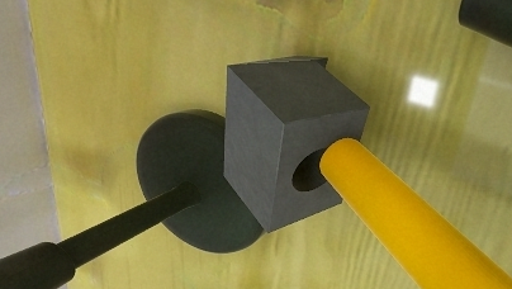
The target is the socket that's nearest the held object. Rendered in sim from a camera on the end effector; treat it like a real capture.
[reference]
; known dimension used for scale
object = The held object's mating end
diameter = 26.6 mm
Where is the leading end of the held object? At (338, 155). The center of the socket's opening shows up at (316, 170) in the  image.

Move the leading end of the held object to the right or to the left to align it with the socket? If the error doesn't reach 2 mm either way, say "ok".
left
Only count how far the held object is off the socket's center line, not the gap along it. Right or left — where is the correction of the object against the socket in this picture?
Left
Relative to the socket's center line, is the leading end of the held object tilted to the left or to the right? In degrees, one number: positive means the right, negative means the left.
1
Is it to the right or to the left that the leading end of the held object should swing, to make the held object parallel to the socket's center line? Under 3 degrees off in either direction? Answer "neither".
neither
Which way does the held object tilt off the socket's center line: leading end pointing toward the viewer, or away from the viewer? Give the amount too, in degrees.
1 degree away
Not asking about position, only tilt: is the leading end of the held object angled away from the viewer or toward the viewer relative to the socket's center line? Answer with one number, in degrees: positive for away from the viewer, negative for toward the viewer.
1
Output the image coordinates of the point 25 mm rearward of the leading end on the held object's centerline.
(368, 186)
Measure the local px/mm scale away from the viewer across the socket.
1.2
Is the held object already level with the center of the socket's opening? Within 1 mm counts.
yes
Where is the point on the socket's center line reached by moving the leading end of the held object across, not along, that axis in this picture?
(317, 171)
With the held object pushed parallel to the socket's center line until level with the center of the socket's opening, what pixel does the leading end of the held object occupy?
(337, 154)
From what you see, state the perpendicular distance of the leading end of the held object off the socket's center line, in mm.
13.1
